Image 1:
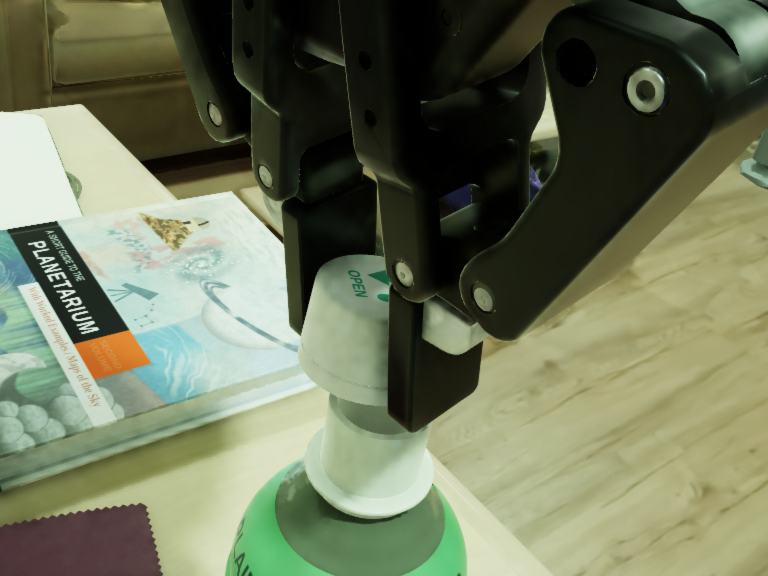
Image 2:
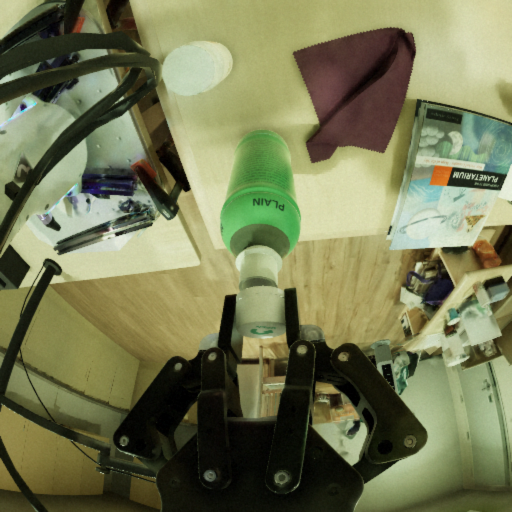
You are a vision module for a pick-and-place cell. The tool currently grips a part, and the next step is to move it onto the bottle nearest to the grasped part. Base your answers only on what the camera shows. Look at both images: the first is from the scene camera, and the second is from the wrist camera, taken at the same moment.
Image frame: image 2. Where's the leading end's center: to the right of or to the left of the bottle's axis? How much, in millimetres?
2.3 mm right

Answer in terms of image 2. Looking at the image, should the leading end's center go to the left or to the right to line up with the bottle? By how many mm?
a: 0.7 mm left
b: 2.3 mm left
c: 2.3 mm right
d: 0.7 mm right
b

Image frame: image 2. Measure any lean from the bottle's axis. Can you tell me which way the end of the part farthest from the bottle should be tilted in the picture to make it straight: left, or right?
Left

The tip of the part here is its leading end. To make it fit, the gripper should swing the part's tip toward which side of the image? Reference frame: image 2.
Right

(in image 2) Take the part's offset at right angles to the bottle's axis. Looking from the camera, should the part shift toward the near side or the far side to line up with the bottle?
Far side

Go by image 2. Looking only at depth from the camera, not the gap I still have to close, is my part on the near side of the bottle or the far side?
It's on the near side.

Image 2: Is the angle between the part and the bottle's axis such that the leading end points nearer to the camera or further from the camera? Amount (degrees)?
6 degrees nearer

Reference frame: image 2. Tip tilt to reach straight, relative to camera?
6° away from the camera.

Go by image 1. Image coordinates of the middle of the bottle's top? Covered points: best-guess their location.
x=382, y=402

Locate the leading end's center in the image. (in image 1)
x=364, y=364

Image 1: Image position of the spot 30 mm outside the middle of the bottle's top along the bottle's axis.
x=403, y=298

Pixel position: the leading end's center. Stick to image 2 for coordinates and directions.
x=261, y=298

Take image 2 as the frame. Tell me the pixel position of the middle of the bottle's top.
x=258, y=288

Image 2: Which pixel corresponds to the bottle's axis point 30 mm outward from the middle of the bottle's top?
x=256, y=330

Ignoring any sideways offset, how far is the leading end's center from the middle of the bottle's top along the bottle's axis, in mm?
11.2 mm

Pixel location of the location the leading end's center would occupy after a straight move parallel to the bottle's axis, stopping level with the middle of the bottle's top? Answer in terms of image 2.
x=261, y=283

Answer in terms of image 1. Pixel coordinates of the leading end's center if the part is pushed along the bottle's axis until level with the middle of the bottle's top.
x=357, y=400

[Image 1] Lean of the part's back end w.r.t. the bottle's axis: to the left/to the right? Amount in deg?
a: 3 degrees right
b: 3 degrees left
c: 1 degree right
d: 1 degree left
a

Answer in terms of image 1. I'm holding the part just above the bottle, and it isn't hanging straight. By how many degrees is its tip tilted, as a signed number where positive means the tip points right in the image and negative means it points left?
-3°

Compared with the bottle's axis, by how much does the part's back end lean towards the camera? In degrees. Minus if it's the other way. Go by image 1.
-5

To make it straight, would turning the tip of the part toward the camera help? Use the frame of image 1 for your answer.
No
